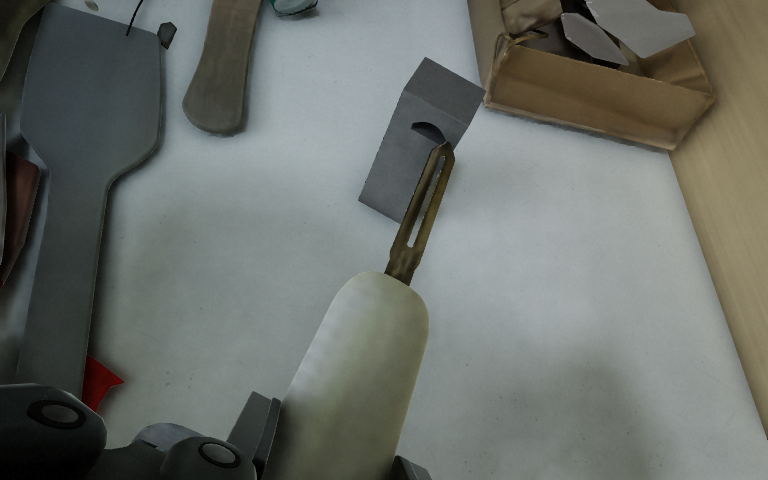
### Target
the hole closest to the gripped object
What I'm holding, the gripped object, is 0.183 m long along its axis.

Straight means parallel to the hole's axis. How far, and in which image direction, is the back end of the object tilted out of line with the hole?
4° to the right
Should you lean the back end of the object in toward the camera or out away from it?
away
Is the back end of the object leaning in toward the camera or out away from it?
toward
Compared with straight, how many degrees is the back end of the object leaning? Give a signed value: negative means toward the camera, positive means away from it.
-4°
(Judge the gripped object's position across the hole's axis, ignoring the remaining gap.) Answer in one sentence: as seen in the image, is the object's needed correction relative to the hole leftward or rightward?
Its needed correction is leftward.
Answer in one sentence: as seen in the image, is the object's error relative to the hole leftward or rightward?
Its error is rightward.
